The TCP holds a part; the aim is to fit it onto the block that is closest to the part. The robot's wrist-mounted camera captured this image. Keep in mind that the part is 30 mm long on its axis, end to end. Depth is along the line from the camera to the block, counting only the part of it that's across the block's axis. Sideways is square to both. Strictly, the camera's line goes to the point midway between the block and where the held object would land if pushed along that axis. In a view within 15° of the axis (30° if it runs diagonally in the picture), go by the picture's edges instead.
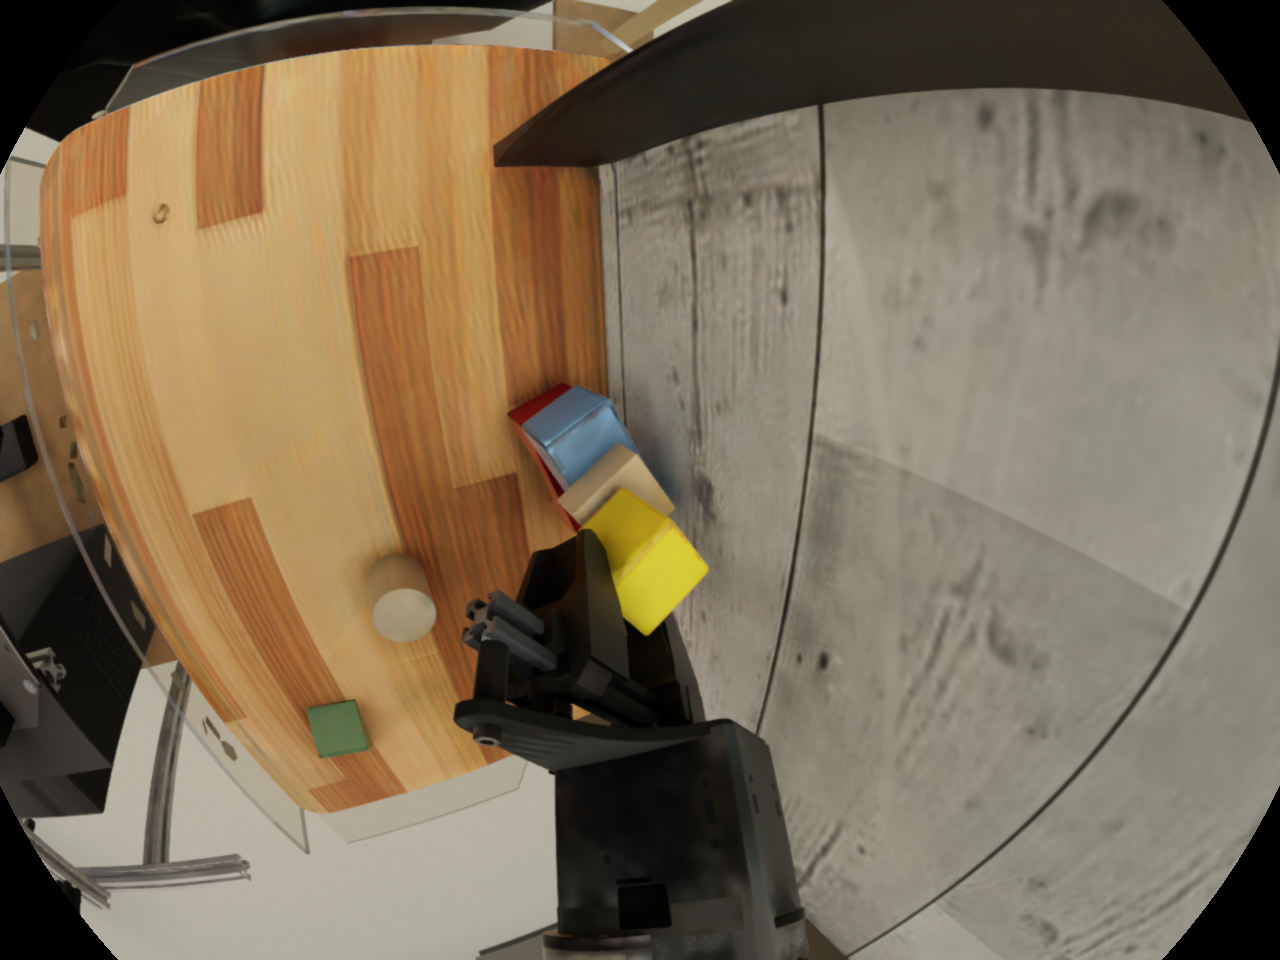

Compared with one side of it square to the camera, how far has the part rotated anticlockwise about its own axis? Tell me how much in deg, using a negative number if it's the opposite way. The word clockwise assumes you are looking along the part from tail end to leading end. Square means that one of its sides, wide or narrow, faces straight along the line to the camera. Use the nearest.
-3.8
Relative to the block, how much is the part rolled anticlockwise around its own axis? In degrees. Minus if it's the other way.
+0.7
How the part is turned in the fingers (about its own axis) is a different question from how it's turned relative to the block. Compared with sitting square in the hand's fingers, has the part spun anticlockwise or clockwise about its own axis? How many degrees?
clockwise, 1.0°
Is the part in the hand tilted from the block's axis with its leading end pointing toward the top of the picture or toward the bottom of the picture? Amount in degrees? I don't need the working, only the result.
down, 1.5°
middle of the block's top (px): x=627, y=512
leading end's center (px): x=611, y=540
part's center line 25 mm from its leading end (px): x=652, y=576
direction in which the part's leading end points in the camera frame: [-0.53, -0.33, 0.78]
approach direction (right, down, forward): [-0.52, -0.36, 0.78]
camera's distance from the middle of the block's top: 16.7 cm
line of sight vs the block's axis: 40.0°
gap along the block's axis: 3 mm
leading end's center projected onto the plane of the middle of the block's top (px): x=608, y=537
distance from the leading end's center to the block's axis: 11 mm
